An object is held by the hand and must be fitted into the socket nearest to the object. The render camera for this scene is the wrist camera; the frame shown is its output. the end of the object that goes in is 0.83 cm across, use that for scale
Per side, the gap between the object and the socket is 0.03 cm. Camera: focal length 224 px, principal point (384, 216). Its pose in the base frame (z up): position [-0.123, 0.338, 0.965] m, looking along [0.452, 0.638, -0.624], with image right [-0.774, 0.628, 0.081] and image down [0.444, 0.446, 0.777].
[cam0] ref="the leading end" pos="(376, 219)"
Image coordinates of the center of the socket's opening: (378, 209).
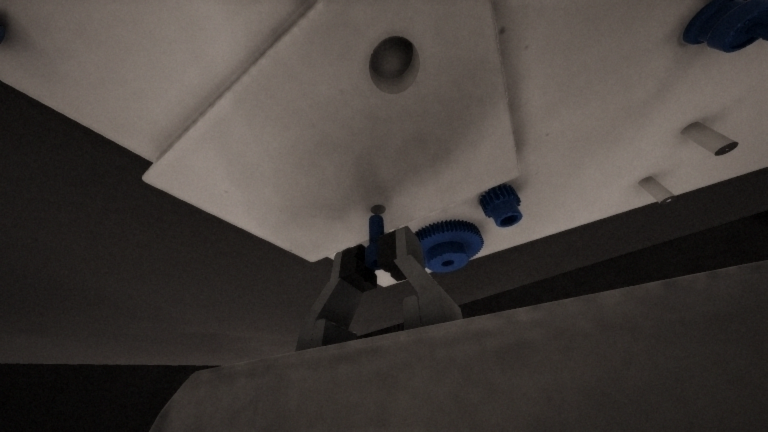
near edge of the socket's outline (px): (377, 204)
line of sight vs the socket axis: 50°
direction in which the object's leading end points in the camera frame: [-0.07, -0.73, 0.68]
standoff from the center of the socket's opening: 6.8 mm
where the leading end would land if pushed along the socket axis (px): (375, 210)
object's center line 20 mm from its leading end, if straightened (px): (378, 250)
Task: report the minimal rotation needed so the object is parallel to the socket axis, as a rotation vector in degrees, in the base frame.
[-4, 2, 0]
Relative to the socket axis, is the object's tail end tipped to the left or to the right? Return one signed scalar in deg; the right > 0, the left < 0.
-1
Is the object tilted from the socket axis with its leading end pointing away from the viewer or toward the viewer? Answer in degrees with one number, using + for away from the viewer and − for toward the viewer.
+4
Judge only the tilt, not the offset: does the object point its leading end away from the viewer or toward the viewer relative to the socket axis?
away
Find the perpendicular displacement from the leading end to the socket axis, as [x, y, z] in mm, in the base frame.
[-1.3, 1.0, 0.0]
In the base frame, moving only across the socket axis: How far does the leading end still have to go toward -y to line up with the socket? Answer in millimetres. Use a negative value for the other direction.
-1.0
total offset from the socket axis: 1.6 mm
